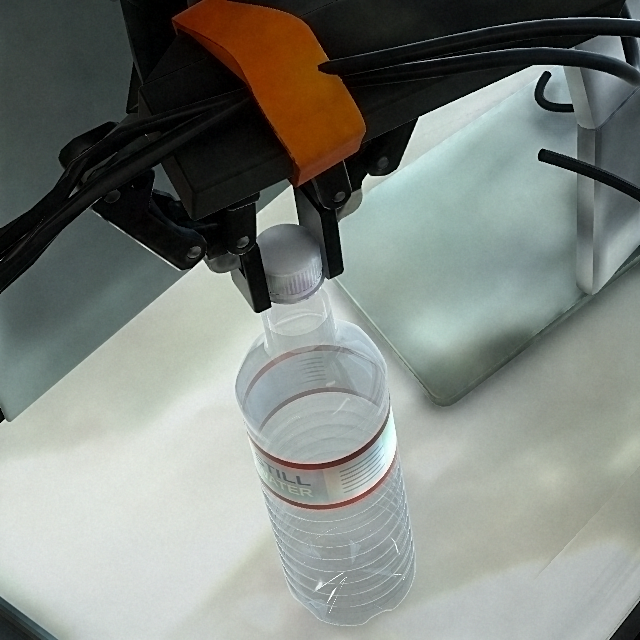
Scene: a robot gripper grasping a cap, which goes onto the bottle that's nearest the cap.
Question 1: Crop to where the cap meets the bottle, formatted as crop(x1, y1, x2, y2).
crop(220, 210, 370, 360)
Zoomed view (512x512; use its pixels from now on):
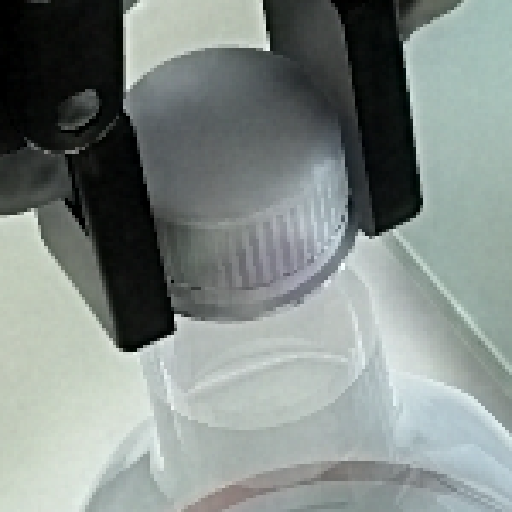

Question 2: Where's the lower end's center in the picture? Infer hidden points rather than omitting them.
[237, 227]

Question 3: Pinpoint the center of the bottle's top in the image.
[257, 334]

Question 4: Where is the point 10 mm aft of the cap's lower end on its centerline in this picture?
[227, 168]

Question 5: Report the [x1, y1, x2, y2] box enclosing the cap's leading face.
[112, 132, 361, 325]

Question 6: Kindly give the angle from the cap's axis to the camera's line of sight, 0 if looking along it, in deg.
40.1

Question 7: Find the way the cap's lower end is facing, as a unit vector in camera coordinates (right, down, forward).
[0.10, 0.62, 0.78]

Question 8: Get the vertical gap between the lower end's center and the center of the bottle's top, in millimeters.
16

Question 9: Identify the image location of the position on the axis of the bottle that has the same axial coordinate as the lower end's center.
[237, 244]

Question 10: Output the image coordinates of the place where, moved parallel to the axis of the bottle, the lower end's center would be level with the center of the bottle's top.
[257, 318]

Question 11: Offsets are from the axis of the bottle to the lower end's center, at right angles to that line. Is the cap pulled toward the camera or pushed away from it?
pushed

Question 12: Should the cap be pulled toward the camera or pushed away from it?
pulled

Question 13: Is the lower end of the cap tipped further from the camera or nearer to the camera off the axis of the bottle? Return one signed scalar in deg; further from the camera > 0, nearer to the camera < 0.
1.4
